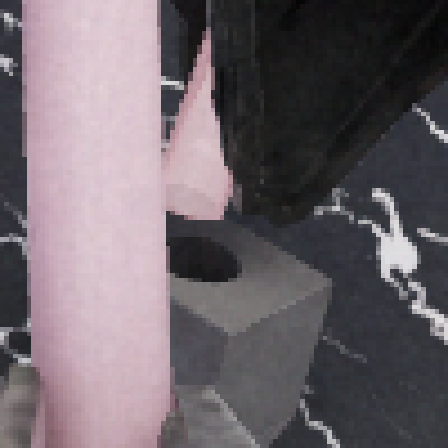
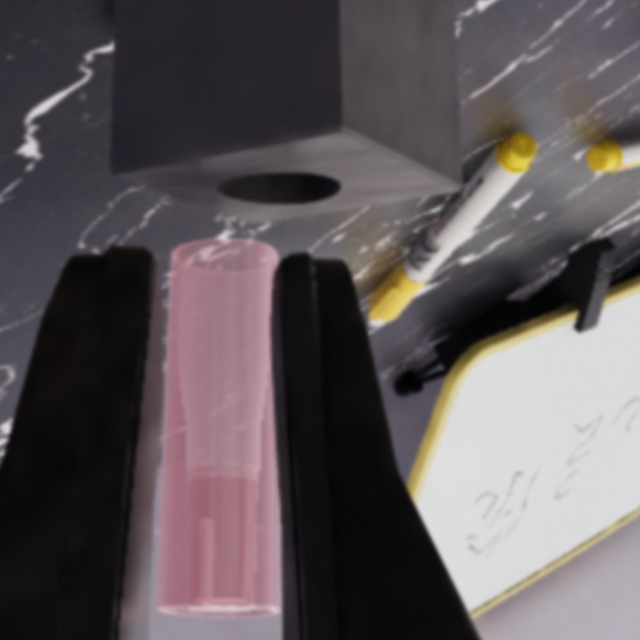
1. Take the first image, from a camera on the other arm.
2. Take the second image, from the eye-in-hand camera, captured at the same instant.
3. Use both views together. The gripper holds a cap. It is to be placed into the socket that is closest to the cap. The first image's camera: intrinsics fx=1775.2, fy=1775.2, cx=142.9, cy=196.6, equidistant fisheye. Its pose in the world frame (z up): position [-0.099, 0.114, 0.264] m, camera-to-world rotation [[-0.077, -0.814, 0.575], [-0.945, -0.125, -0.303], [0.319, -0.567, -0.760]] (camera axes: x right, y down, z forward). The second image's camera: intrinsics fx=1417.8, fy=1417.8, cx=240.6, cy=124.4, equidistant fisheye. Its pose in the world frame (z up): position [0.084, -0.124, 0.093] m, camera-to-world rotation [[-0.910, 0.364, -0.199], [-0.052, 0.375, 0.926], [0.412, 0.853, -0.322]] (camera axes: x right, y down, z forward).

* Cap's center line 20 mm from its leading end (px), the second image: (223, 436)
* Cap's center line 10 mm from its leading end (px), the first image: (207, 145)
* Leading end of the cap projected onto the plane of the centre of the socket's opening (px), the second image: (226, 192)
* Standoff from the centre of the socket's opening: 7.1 mm
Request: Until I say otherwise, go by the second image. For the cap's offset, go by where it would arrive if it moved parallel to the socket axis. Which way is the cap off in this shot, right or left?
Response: It's off to the left.
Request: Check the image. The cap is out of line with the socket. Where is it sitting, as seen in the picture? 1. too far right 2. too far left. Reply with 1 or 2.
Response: 2
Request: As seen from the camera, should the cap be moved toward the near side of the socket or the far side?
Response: near
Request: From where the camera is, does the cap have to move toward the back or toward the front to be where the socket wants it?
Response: front
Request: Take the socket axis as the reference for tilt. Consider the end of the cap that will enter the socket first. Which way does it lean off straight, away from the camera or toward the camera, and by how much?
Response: Away from the camera, 7°
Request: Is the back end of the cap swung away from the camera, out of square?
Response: No
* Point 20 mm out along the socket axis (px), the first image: (224, 148)
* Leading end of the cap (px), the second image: (226, 255)
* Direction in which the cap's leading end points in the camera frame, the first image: [-0.30, 0.85, 0.43]
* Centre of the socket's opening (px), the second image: (280, 189)
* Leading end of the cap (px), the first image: (187, 200)
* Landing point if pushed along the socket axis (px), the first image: (178, 239)
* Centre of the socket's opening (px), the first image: (198, 259)
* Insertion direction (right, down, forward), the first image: [-0.18, 0.86, 0.48]
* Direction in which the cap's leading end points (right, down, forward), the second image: [0.01, -0.91, 0.42]
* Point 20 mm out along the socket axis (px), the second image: (281, 371)
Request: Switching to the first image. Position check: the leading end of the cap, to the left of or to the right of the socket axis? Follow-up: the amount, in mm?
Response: 3.7 mm left
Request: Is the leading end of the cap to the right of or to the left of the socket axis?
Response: Left
